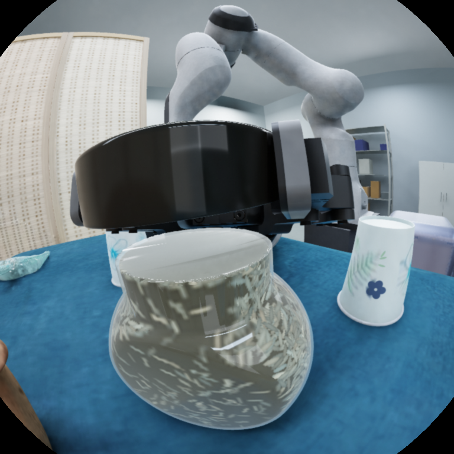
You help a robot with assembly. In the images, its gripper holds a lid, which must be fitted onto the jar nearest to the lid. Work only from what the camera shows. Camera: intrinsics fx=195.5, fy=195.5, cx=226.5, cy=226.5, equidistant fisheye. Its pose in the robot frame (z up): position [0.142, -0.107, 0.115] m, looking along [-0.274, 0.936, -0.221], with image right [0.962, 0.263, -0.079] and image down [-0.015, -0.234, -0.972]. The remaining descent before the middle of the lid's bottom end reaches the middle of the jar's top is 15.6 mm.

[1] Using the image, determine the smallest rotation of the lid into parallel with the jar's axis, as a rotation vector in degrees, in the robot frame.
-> [-1, 1, 0]
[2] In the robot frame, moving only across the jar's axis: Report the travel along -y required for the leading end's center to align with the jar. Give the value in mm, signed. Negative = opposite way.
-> -4.2
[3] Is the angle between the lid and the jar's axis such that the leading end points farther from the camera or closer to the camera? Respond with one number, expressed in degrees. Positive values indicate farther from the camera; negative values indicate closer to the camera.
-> 0.4
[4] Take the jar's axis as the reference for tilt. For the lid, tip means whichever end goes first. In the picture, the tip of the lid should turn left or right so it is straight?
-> left
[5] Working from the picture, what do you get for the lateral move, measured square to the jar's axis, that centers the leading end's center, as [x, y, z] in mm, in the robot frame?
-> [-0.4, 4.2, 0.0]
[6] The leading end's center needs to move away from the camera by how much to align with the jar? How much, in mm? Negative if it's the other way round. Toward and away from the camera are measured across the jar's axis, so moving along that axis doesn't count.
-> 3.9
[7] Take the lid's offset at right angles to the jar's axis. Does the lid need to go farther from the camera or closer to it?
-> Farther from the camera, by 3.9 mm.
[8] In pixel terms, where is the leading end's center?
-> (182, 203)
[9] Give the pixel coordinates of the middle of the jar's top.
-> (192, 244)
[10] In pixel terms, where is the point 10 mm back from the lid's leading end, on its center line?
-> (178, 173)
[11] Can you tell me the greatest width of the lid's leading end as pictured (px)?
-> 202
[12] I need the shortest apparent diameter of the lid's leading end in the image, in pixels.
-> 23
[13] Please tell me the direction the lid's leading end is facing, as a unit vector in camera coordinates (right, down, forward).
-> [0.10, 0.97, 0.23]
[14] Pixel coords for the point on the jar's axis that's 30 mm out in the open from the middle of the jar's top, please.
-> (183, 161)
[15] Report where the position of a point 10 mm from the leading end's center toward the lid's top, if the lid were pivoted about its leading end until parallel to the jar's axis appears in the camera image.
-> (179, 173)
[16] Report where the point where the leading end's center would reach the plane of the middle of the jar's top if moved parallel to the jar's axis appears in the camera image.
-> (188, 248)
